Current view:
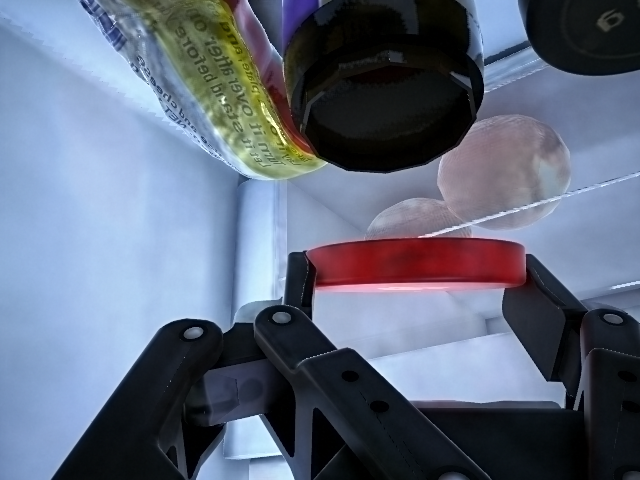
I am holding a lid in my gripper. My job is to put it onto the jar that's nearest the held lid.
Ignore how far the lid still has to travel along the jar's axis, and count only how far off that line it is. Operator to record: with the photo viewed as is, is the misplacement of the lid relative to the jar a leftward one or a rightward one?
Rightward
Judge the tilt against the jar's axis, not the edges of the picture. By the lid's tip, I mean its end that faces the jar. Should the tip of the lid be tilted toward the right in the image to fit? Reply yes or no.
no
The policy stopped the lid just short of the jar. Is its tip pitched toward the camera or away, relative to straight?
Its tip is pitched toward the camera.
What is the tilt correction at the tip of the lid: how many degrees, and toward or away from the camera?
18° away from the camera
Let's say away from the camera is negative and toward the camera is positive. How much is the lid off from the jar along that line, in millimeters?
-5.1 mm
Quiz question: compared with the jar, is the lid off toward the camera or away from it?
Away from it
